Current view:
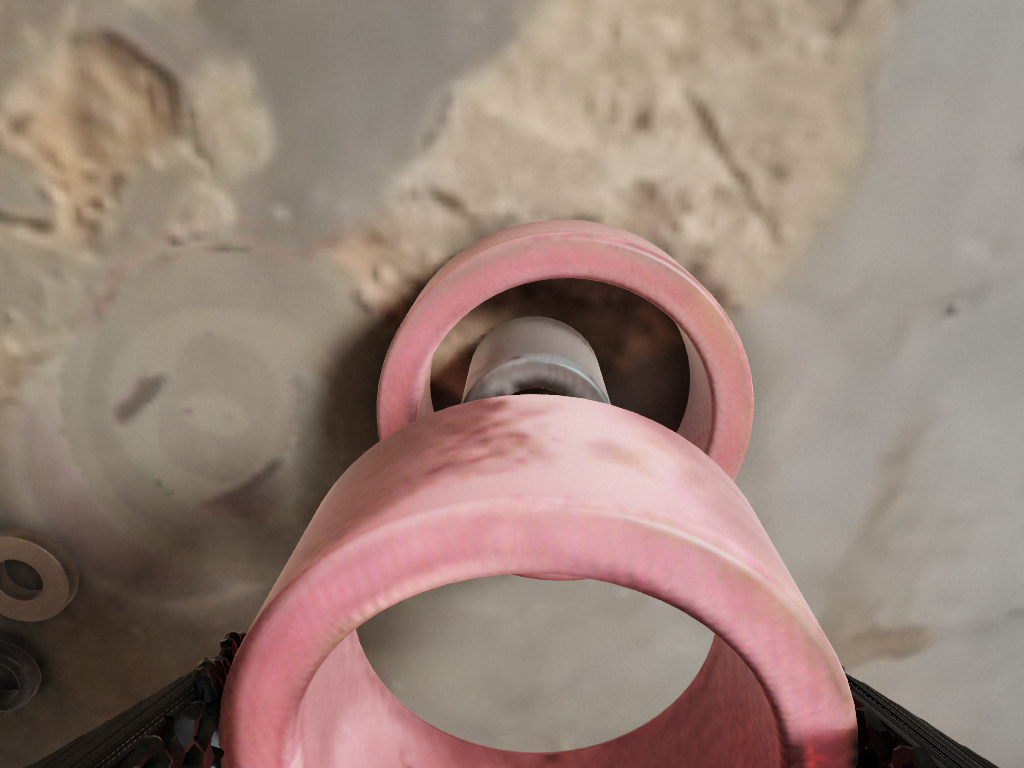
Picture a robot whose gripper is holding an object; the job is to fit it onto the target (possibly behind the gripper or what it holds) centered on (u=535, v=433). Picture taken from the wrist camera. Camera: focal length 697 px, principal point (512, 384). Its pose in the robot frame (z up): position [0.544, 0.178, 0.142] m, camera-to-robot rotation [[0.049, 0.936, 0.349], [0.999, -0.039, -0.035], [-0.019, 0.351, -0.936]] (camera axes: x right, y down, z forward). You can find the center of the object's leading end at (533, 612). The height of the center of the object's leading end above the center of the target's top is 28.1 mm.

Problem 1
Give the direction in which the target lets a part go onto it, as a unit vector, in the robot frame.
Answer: [0.00, 0.00, -1.00]
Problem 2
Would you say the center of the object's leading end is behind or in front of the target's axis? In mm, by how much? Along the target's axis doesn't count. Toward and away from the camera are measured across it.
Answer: Behind, 16 mm
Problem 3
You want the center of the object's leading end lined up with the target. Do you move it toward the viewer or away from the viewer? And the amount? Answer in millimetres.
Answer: Toward, 16 mm
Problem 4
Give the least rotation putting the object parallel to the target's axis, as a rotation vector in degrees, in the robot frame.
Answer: [-1, 1, 0]
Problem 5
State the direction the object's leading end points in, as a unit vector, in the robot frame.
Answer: [0.01, 0.01, -1.00]
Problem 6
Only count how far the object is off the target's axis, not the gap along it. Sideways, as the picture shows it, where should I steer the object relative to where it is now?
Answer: Further right
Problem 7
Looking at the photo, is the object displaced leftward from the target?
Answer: Yes
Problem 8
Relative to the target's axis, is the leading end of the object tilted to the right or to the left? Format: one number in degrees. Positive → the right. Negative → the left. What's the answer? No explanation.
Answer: 1
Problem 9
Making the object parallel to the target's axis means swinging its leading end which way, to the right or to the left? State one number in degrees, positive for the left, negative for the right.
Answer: 1
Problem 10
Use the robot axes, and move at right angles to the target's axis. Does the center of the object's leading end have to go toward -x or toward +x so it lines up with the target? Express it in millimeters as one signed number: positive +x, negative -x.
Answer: -16
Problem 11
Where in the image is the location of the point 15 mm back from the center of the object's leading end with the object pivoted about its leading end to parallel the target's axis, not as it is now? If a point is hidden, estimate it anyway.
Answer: (535, 688)
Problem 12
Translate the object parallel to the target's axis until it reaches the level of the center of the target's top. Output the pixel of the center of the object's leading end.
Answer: (532, 512)
